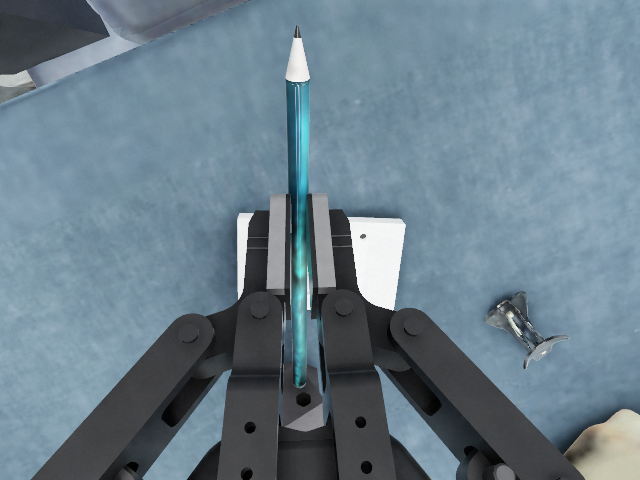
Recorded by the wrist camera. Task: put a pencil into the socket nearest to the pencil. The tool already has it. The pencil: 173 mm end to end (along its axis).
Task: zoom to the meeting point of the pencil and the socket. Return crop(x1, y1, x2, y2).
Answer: crop(250, 330, 350, 430)
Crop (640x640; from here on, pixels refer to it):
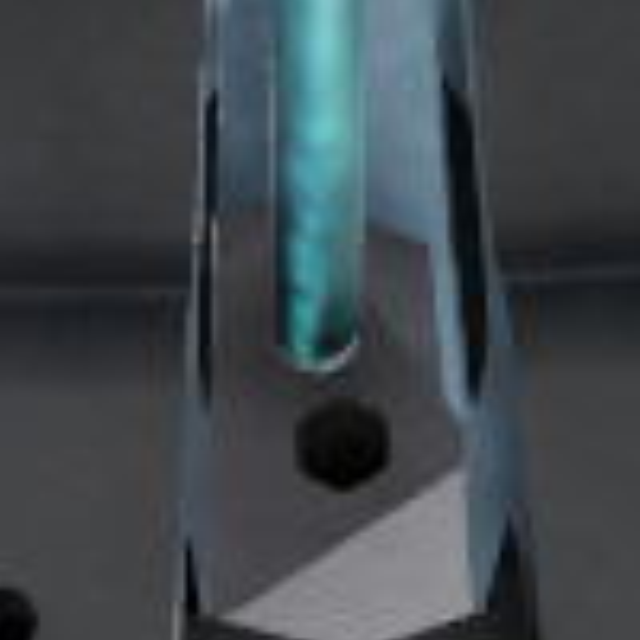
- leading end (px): (316, 341)
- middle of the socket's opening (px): (342, 444)
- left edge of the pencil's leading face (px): (277, 342)
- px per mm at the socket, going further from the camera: 11.4
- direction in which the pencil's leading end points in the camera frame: [-0.03, 0.76, 0.65]
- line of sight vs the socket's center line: 31°
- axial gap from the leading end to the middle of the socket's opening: 3.1 mm
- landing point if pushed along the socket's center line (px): (317, 362)
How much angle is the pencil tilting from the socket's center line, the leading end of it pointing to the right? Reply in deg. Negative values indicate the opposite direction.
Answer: 0
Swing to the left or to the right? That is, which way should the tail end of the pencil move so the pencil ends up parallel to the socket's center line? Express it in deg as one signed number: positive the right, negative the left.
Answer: 0
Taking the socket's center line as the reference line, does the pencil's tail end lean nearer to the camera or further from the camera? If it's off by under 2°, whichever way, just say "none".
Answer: none
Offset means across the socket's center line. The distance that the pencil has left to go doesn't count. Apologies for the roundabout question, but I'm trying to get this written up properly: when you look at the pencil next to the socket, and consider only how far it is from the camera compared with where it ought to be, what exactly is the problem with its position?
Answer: It's too far from the camera
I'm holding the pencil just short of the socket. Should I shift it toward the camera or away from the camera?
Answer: I should shift it toward the camera.
